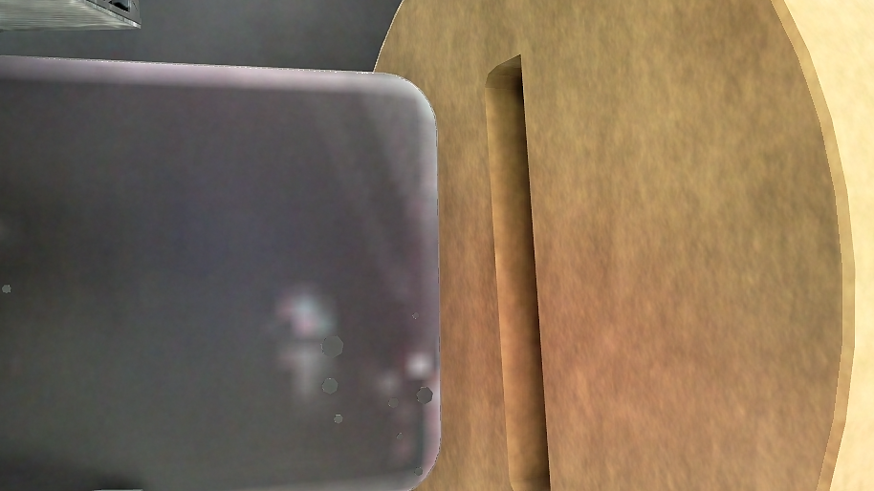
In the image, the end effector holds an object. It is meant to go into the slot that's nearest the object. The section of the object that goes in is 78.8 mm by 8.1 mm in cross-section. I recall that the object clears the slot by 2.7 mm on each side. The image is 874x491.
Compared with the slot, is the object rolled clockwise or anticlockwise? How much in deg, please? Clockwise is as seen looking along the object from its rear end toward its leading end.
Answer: clockwise, 6 degrees

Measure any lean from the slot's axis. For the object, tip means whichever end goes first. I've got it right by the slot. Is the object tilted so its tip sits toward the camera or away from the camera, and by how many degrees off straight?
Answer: Tip toward the camera, 12°

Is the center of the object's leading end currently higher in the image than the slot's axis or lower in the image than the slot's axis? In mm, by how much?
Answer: lower, 1 mm

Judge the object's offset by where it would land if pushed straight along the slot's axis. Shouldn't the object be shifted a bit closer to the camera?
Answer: Yes

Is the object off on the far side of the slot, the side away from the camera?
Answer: Yes

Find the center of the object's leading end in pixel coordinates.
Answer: (434, 282)

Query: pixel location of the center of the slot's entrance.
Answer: (515, 277)

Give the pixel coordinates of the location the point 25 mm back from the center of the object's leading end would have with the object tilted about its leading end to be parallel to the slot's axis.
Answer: (312, 286)

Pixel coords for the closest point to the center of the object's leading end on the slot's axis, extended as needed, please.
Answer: (459, 279)

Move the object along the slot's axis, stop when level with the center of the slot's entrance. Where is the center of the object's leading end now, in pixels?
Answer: (489, 281)

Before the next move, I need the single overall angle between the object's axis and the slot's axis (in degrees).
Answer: 12 degrees
